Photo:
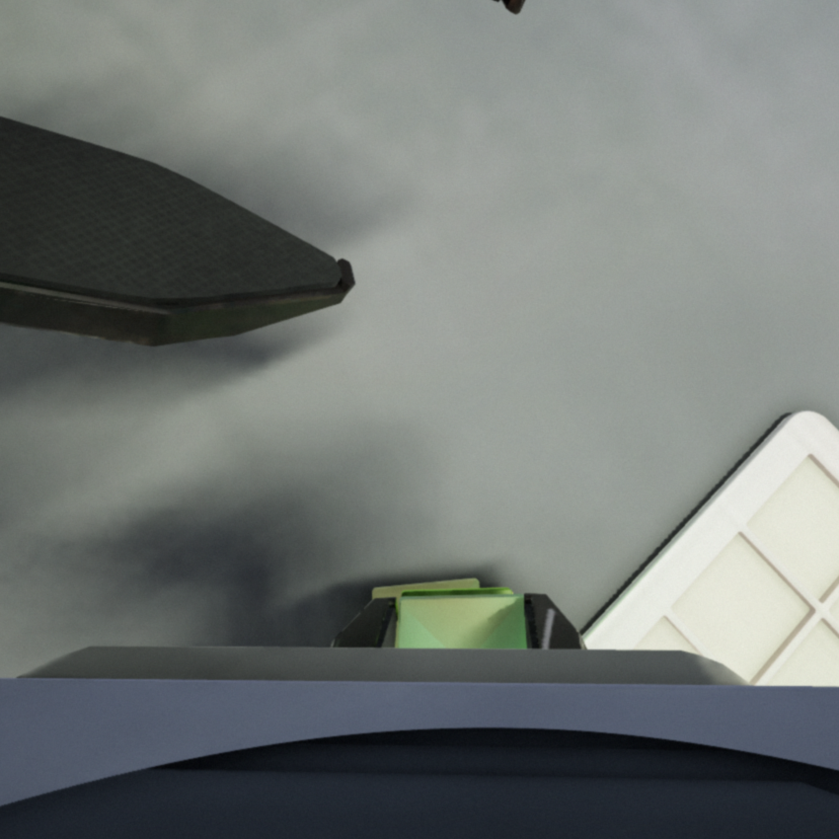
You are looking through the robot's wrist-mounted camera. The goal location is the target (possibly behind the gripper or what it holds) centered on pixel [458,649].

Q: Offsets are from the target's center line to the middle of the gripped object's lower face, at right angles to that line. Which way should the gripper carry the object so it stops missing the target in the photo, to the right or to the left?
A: It should carry it to the right.
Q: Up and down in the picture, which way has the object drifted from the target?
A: Up
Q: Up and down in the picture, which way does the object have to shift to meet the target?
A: Down
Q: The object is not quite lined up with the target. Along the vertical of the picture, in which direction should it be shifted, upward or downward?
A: Downward
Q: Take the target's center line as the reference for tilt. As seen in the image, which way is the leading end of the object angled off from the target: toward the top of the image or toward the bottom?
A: top
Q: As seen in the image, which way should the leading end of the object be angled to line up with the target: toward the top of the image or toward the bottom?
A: bottom
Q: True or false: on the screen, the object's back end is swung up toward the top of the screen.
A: False
